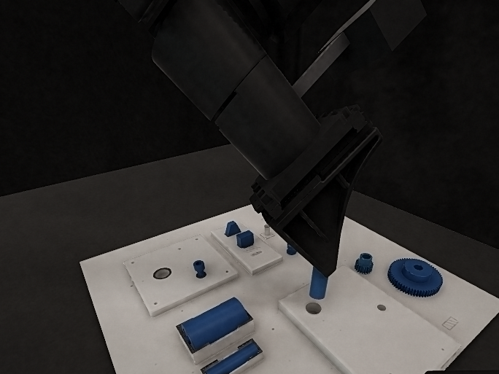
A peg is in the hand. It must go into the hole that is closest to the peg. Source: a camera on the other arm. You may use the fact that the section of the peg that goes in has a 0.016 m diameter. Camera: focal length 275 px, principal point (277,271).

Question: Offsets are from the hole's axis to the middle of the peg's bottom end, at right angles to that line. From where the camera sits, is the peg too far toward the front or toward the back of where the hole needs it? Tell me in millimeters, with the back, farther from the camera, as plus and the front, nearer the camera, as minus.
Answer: -4.7 mm
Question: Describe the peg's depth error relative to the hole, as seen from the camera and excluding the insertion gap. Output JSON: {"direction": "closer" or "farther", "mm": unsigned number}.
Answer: {"direction": "closer", "mm": 4.7}
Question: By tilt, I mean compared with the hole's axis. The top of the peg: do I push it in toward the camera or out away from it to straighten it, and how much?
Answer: In toward the camera, 16 degrees
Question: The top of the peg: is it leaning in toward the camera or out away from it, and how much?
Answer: Out away from the camera, 16 degrees
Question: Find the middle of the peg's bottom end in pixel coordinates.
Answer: (316,295)
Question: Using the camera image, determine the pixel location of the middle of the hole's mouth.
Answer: (313,308)
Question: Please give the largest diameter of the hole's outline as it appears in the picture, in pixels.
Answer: 16
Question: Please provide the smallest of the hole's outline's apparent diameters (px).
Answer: 12
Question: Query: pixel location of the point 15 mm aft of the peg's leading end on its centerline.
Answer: (319,282)
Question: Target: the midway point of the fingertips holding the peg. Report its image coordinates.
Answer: (328,269)
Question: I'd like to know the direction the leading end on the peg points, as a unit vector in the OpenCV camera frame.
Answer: [-0.07, 0.90, 0.42]
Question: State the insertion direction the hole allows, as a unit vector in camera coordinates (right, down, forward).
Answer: [0.00, 0.76, 0.65]
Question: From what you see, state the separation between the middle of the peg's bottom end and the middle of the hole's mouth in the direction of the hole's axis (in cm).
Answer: 2.44
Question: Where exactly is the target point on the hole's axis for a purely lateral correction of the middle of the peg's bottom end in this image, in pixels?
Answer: (315,292)
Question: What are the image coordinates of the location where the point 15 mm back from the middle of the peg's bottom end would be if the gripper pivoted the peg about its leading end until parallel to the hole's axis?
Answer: (318,284)
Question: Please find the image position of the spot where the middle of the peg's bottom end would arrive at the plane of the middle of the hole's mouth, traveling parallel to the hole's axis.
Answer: (314,311)
